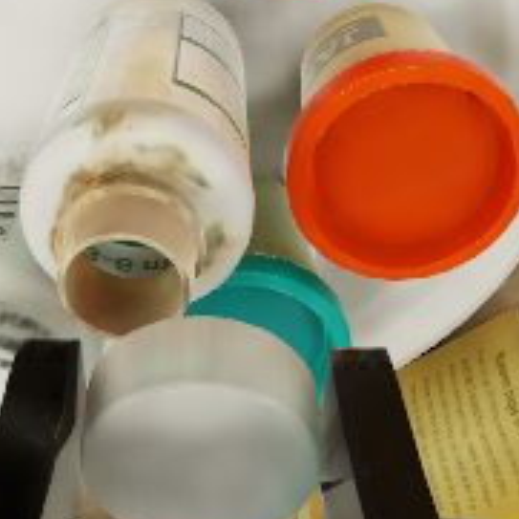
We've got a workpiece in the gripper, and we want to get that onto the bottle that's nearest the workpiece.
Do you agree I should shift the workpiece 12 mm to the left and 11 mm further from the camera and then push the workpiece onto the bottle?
Yes. It's already straight, so go ahead.
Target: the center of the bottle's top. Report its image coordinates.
(123, 290)
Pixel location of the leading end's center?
(202, 404)
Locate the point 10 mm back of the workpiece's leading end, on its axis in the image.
(200, 465)
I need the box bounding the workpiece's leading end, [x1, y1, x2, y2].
[87, 314, 317, 479]
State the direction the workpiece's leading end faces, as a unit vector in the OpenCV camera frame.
[-0.02, -0.43, 0.90]
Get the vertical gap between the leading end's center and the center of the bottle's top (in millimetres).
35 mm
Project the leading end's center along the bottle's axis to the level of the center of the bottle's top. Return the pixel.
(208, 241)
